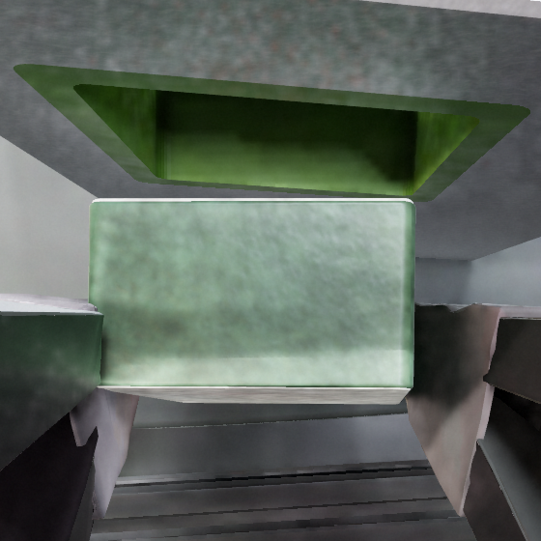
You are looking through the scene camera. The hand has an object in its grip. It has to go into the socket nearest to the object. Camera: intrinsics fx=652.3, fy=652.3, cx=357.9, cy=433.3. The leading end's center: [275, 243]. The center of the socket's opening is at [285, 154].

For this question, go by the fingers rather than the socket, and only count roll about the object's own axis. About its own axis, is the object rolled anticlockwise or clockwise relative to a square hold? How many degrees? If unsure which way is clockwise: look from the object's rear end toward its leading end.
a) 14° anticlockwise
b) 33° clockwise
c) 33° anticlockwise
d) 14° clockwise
a

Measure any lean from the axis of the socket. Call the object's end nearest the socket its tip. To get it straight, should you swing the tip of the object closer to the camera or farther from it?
closer

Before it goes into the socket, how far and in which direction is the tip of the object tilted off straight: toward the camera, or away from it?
9° away from the camera

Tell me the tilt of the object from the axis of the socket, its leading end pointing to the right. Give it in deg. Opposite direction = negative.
-1

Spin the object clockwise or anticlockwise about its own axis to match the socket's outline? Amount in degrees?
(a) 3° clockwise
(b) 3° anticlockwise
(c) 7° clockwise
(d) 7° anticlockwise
c

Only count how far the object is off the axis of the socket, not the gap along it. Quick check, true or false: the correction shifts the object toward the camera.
True

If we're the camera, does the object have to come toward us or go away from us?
toward us

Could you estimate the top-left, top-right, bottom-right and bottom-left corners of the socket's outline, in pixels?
[67, 82], [484, 117], [411, 196], [158, 178]

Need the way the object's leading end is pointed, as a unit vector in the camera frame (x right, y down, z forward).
[0.01, -1.00, 0.00]

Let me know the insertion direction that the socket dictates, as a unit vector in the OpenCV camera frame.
[0.05, -0.99, -0.16]

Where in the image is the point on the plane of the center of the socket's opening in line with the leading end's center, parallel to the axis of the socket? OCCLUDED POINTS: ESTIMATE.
[277, 174]
